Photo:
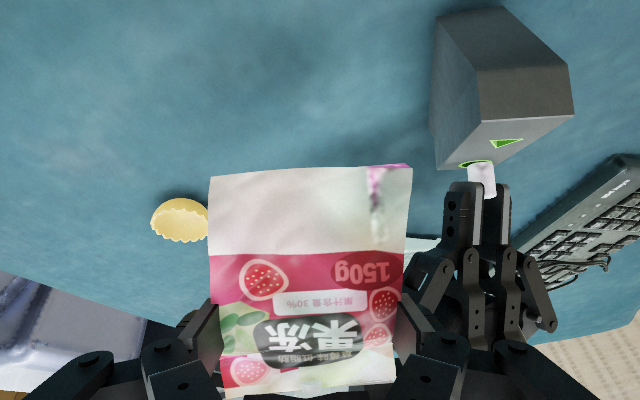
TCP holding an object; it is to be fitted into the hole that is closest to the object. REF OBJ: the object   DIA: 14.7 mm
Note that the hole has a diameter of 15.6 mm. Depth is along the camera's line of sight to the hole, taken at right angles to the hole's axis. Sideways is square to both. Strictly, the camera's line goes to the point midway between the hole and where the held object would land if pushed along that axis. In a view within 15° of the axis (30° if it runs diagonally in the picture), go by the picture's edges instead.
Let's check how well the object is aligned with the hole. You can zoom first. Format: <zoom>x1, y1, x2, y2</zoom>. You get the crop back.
<zoom>420, 120, 520, 220</zoom>
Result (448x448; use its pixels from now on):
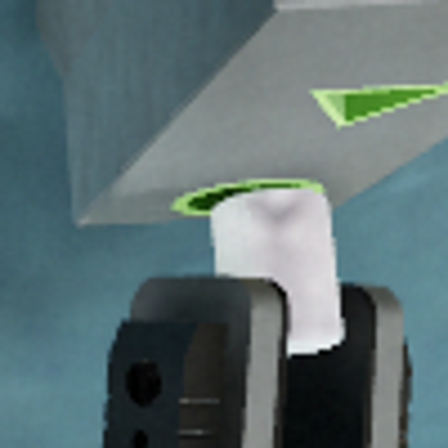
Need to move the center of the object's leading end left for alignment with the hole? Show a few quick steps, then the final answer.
Leading end at (267,200), hole at (246,198)
Gap along the axis ≈ 1.3 mm
Pushed straight in, it lands at (267,191)
Its miss has a component of 21.3 px right
Scale that way ≈ 7.82 px/mm
Offset = 21.3 / 7.82 = 2.7 mm
So: yes
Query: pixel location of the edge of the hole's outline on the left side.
(187,205)
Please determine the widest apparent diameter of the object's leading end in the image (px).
117 px
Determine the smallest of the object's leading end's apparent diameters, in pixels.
26 px
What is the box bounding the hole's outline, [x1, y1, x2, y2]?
[187, 183, 307, 212]
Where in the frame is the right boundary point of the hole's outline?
(307,191)
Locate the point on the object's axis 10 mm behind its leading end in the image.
(275,269)
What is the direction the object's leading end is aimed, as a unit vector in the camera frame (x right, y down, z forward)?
[-0.02, -0.98, 0.18]
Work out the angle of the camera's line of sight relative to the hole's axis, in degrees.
77 deg
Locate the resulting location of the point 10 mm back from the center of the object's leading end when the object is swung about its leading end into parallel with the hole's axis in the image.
(274,270)
